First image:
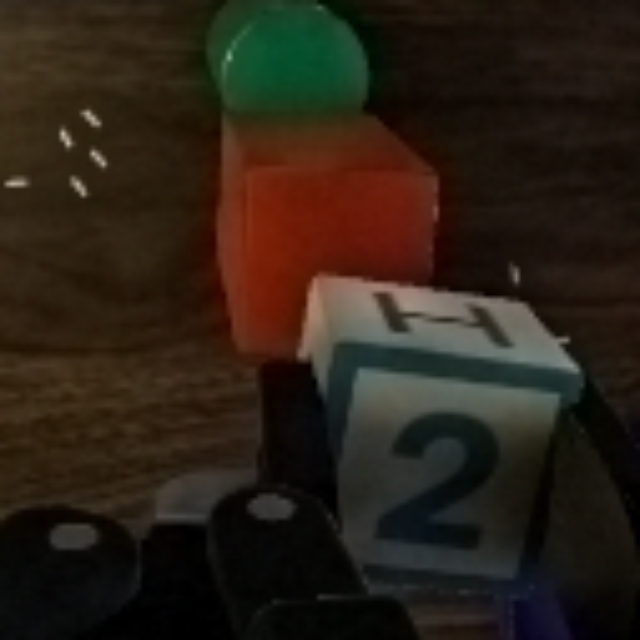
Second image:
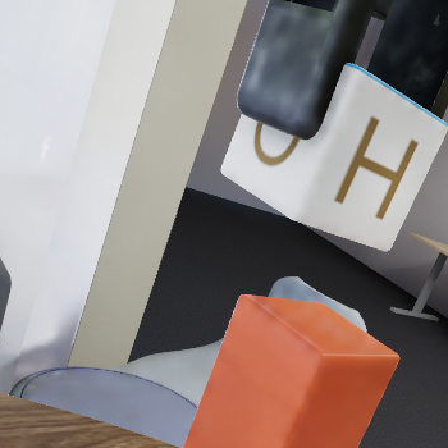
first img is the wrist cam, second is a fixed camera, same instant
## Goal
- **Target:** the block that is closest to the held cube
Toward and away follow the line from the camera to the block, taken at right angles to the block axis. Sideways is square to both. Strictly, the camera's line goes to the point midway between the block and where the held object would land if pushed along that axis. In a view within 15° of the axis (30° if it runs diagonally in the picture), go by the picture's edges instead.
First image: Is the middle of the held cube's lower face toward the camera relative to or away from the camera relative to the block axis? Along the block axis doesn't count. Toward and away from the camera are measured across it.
Away
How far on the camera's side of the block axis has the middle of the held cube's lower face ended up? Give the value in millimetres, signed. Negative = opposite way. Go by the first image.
-14
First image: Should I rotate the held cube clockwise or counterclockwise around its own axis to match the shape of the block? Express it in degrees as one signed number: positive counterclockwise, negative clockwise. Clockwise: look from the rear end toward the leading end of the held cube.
6
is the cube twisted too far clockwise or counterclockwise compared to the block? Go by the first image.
clockwise
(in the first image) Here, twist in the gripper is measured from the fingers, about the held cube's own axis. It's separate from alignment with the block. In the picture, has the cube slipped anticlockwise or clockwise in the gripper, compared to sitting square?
clockwise
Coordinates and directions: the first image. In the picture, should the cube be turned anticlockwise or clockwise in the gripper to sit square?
anticlockwise
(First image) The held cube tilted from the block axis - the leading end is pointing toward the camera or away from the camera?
Away
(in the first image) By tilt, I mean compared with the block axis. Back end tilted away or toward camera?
toward
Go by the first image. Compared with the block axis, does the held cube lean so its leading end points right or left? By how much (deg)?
1° right
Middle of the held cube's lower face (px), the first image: x=401, y=390
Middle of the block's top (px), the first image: x=338, y=265
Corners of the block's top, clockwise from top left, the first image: x=245, y=164, x=442, y=172, x=424, y=359, x=235, y=355
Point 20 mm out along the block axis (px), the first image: x=358, y=303
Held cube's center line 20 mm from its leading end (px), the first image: x=424, y=444
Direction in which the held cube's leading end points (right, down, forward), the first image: [-0.02, -0.28, 0.96]
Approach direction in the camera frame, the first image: [-0.05, -0.29, 0.96]
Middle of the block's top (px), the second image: x=322, y=324
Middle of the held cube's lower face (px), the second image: x=304, y=213
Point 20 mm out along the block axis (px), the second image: x=356, y=246
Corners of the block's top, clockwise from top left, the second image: x=237, y=291, x=322, y=301, x=404, y=356, x=322, y=355
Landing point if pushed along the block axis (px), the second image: x=271, y=300
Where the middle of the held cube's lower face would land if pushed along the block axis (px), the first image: x=375, y=340
